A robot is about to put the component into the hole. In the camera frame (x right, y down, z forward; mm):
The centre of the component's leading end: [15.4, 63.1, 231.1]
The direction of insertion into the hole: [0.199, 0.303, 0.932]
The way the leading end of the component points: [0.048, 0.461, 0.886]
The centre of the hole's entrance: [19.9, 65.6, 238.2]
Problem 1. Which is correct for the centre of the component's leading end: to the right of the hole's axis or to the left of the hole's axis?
Left
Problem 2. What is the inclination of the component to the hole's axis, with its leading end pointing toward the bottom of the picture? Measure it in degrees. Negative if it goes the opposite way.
9
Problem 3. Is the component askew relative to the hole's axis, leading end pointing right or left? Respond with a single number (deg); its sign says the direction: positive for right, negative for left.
-9
